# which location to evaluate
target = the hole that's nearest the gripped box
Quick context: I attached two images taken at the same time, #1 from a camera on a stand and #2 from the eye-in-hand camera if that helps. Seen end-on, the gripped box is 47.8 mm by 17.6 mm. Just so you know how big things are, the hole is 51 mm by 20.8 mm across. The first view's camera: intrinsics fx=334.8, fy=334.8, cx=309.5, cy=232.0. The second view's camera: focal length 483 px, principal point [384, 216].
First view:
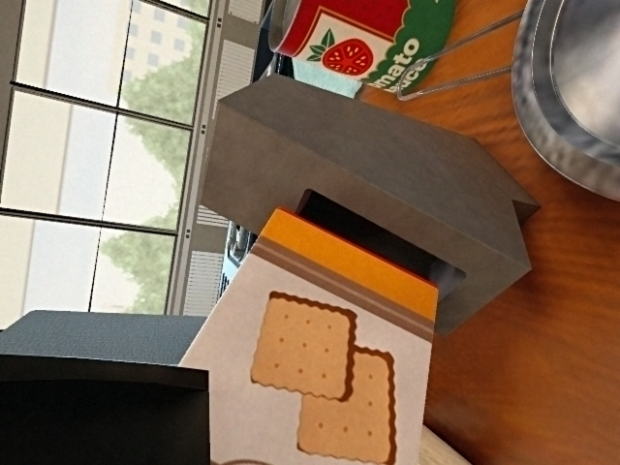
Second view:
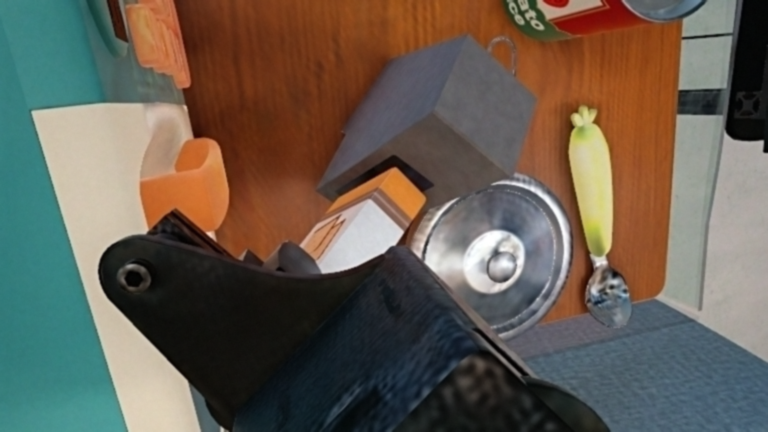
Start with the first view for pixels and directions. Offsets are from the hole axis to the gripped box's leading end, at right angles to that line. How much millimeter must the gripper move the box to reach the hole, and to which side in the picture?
6 mm to the right
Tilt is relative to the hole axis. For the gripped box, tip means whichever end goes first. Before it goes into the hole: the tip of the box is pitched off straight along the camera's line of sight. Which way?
Toward the lens
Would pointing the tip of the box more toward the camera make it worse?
Yes
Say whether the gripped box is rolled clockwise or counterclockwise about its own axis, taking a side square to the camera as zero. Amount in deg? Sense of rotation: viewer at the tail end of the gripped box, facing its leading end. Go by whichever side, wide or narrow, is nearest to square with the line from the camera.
Clockwise, 11 degrees
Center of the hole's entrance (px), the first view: [370, 254]
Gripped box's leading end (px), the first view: [347, 260]
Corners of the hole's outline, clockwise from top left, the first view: [306, 186], [469, 274], [425, 313], [283, 236]
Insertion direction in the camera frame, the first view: [0.32, -0.56, 0.77]
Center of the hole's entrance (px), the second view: [380, 188]
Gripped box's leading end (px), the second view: [380, 196]
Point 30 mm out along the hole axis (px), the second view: [352, 249]
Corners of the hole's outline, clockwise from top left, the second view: [333, 191], [394, 154], [435, 185], [369, 216]
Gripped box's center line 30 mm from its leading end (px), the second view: [338, 252]
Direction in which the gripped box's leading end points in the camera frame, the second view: [0.52, -0.71, 0.48]
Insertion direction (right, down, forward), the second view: [0.36, -0.81, 0.46]
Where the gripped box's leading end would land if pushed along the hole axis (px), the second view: [386, 184]
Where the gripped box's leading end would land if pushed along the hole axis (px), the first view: [352, 247]
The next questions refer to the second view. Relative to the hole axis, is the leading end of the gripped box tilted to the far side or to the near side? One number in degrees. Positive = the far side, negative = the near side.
+1
